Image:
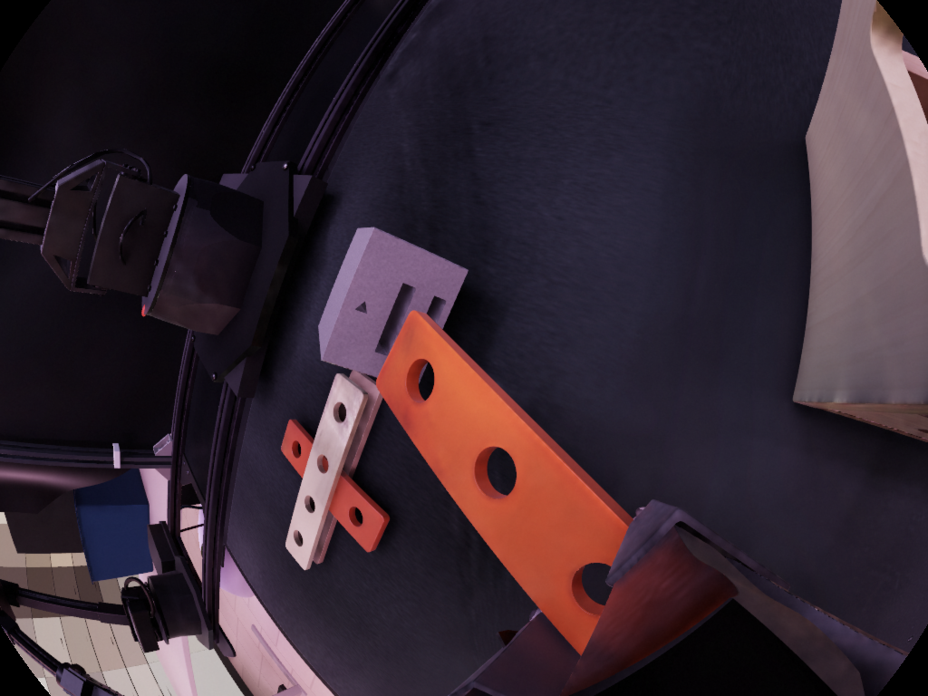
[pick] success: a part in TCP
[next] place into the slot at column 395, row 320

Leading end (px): (398, 348)
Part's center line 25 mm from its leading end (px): (436, 397)
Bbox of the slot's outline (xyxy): [374, 282, 416, 356]
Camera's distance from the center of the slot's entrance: 15.5 cm
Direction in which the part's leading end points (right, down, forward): [-0.55, -0.55, 0.63]
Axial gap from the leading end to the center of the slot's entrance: 34 mm
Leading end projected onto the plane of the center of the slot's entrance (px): (379, 323)
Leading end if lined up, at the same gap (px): (417, 344)

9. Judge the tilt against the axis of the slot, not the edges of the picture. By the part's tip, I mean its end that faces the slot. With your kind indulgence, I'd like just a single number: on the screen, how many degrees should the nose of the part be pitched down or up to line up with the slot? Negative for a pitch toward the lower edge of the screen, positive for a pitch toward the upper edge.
-18°

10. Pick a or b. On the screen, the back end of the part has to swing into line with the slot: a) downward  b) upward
b

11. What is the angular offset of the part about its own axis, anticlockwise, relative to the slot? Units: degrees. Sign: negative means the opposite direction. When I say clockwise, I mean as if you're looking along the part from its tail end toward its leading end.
2

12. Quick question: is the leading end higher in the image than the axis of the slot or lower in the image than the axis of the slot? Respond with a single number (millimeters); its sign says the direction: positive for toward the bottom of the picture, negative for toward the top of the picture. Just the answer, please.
1

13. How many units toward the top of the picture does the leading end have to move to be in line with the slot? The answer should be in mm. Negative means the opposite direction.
1

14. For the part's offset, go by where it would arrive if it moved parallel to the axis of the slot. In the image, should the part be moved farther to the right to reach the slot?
Yes

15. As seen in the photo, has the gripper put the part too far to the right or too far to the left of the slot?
It has put it too far to the left.

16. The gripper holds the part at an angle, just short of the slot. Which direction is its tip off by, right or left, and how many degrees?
Left, 12 degrees
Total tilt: 22°
